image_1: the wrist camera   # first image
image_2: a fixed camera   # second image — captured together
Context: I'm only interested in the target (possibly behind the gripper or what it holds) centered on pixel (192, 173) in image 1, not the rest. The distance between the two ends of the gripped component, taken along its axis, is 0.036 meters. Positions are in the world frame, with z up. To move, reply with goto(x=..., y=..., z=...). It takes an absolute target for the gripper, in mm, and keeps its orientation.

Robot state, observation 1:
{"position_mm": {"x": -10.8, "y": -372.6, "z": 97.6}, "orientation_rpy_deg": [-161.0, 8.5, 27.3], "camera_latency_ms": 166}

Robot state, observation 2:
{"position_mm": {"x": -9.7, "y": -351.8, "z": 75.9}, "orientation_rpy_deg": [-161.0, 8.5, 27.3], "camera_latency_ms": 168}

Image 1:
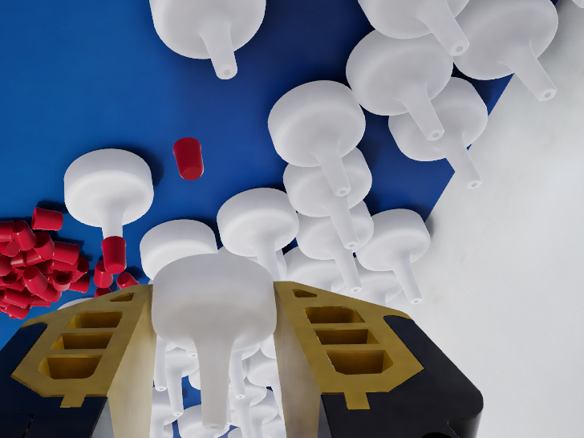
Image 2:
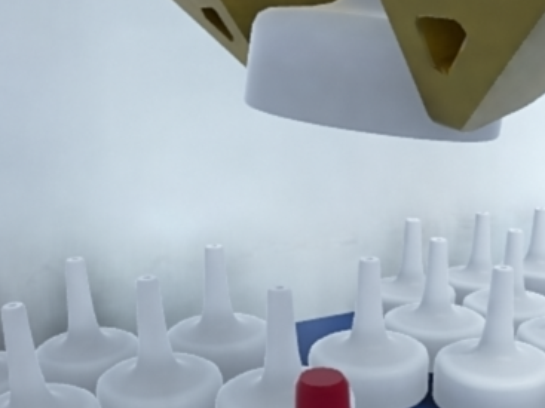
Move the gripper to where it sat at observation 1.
goto(x=-10.8, y=-372.6, z=97.6)

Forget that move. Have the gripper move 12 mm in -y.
goto(x=-9.7, y=-363.8, z=75.9)
